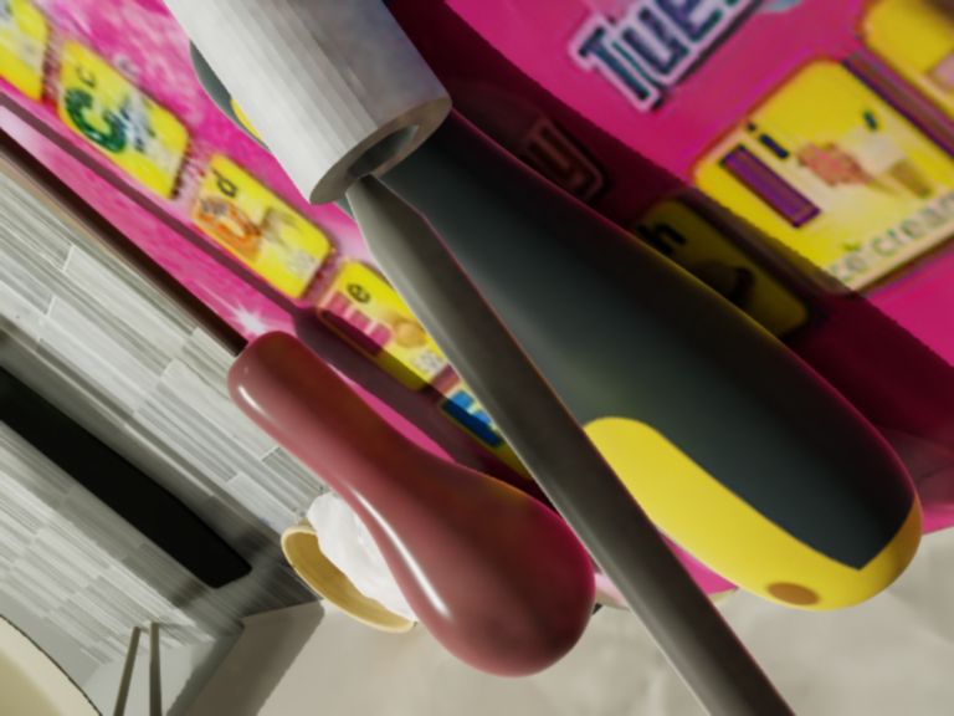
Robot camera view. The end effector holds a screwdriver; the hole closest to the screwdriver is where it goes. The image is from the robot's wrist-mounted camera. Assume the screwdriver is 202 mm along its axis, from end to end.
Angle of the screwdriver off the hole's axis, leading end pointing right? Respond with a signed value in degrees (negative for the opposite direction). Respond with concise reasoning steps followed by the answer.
Leading end at (359, 184)
50 mm back along its center line: (677, 615)
If it were straight, that would be at (667, 614)
The difference has a component of 8.2 px right
At about 10.77 px/mm, that's 8.2 / 10.77 = 0.8 mm
Its back end leans asin(0.8 / 50) = 1° that way, so its leading end points left
So: -1

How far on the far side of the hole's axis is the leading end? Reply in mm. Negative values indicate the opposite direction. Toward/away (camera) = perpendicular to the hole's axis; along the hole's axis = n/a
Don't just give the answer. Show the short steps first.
Leading end at (359, 184), hole at (381, 153)
Gap along the axis ≈ 1.0 mm
Pushed straight in, it lands at (352, 175)
Its miss has a component of 1.2 px to the far side
Scale that way ≈ 2.39 px/mm
Offset = 1.2 / 2.39 = 0.5 mm
So: +0.5

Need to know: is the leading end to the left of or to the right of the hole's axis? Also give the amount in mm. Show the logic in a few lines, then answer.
Leading end at (359, 184), hole at (381, 153)
Gap along the axis ≈ 1.0 mm
Pushed straight in, it lands at (352, 175)
Its miss has a component of 36.2 px left
Scale that way ≈ 10.55 px/mm
Offset = 36.2 / 10.55 = 3.4 mm
So: 3.4 mm left

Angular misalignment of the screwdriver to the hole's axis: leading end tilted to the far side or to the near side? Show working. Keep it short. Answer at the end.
If it were straight, the screwdriver would be seen about 78° from end-on
It's seen about 75° from end-on
Its back end leans 78 - 75 = 3° to the near side, so its leading end points to the far side
So: Far side
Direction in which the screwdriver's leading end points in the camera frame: [-0.59, -0.80, 0.07]
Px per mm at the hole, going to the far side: 2.4
